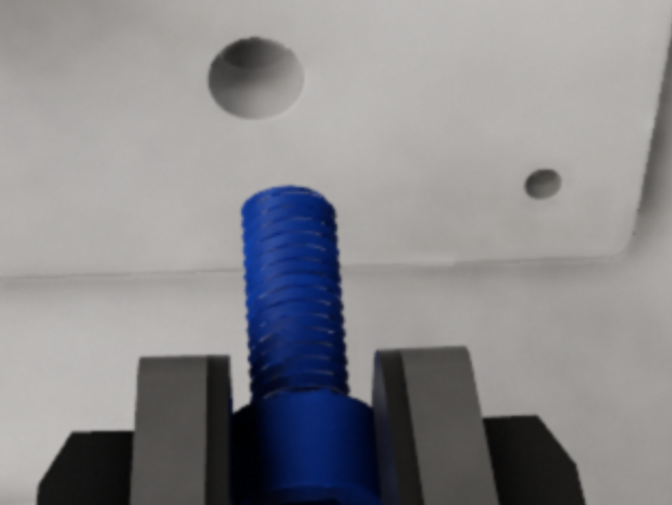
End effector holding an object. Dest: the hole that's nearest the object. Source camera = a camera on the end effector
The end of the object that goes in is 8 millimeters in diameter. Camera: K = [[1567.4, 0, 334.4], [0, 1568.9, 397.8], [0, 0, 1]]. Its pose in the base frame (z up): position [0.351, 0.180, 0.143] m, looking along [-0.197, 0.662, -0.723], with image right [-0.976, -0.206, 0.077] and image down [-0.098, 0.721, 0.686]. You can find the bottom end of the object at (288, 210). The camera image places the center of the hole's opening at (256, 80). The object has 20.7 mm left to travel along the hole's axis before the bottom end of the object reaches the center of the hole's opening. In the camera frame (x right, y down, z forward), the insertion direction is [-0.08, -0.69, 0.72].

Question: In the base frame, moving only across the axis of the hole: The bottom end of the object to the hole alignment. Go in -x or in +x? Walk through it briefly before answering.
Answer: Move right ≈ -1.9 mm, along [-0.97, -0.25, 0.00]
Move away from the camera ≈ -0.1 mm, along [-0.25, 0.97, 0.00]
x: -1.9 × -0.97 + -0.1 × -0.25 = 1.9 mm
=> +x

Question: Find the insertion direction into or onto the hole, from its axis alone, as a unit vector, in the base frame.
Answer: [0.00, 0.00, -1.00]

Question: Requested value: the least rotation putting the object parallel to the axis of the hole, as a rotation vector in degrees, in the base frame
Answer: [20, 4, 0]

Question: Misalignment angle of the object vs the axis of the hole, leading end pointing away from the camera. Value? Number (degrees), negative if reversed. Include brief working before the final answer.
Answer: If it were straight, the object would be seen about 37° from end-on
It's seen about 57° from end-on
Its back end leans 57 - 37 = 20° away from the camera, so its leading end points towards the camera
=> -20

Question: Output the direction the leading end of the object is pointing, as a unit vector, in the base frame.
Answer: [0.06, -0.34, -0.94]

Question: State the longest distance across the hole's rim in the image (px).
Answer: 94 px

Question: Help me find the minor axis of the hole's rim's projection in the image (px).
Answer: 81 px

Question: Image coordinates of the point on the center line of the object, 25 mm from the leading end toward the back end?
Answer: (305, 479)

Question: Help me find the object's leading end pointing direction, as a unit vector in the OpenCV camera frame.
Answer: [-0.07, -0.89, 0.44]

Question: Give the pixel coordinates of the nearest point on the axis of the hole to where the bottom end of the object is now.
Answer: (266, 211)

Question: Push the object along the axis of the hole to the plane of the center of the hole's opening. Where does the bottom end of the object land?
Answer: (276, 79)

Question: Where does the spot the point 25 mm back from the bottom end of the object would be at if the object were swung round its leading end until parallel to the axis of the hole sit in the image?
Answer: (307, 414)
